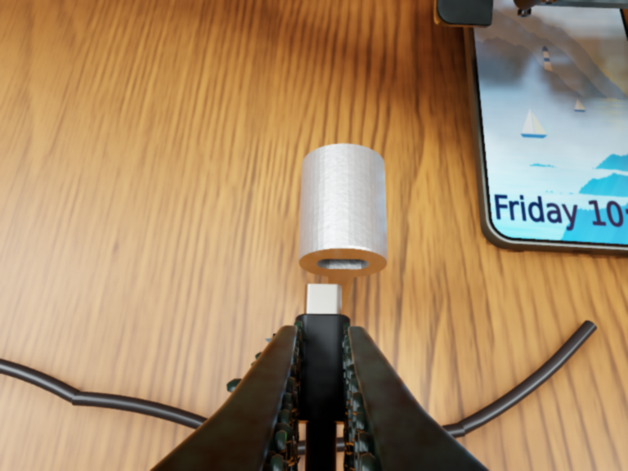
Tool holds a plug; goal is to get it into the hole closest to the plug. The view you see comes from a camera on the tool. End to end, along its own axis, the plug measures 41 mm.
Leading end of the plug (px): (323, 285)
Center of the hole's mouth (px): (342, 264)
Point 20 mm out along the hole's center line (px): (342, 346)
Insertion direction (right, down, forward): [0.02, -0.92, 0.39]
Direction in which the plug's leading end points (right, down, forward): [0.02, -0.89, 0.46]
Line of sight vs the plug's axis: 69 degrees
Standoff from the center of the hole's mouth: 7.8 mm
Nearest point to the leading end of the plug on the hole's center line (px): (342, 294)
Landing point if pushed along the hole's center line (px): (323, 253)
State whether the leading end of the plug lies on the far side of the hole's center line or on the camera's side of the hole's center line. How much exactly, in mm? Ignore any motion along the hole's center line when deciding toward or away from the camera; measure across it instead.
Camera's side, 7.3 mm
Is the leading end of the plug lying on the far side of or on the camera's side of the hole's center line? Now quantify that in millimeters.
Camera's side, 7.3 mm
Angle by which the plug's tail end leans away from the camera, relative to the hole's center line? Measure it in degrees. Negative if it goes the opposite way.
-4
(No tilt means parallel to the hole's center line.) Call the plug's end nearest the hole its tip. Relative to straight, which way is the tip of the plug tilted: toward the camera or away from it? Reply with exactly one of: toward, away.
away
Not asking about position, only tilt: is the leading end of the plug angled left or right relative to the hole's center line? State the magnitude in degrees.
0 degrees
